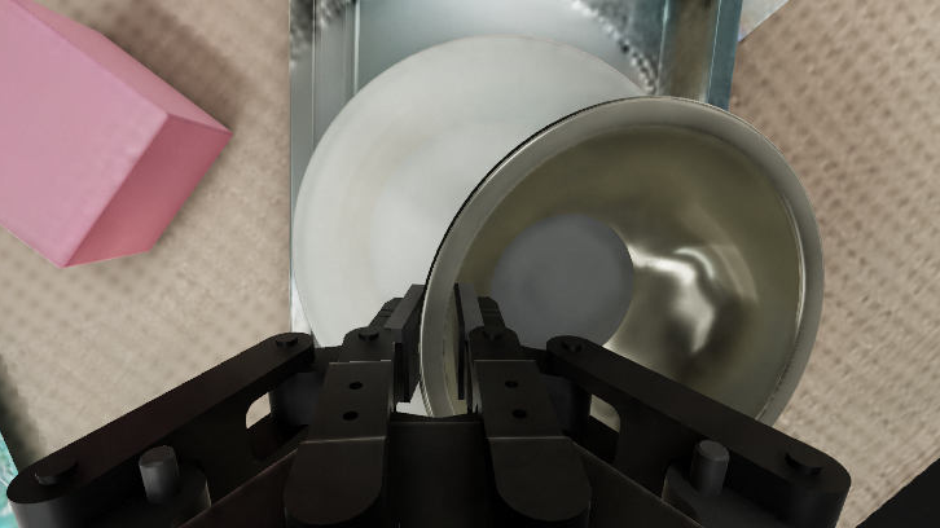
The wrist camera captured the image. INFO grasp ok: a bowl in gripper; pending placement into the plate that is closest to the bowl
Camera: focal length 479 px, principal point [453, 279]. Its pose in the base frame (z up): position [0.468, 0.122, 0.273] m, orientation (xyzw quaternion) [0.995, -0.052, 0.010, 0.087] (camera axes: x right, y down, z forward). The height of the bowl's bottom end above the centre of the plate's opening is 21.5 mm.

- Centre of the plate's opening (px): [500, 254]
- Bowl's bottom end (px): [563, 290]
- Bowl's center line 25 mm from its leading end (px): [593, 307]
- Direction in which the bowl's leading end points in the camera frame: [-0.22, -0.23, 0.95]
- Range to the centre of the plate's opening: 21.6 cm
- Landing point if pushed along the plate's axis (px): [551, 281]
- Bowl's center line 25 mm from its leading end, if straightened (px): [580, 304]

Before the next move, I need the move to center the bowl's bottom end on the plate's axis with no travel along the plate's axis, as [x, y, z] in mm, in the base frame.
[-22.0, 14.5, 0.0]

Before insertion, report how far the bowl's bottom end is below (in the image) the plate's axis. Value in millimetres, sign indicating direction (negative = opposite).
12

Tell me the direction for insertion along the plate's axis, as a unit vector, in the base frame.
[0.00, 0.00, -1.00]

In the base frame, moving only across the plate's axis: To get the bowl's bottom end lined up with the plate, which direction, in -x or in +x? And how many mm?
22 mm -x

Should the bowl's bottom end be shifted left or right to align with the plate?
Left

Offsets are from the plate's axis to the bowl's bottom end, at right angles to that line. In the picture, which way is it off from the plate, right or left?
right

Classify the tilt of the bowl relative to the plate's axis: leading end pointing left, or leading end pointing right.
Left

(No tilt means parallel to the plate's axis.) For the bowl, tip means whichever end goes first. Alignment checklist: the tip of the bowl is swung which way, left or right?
left

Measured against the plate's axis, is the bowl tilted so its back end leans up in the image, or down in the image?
Down

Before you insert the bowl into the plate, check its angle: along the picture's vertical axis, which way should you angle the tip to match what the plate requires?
Down
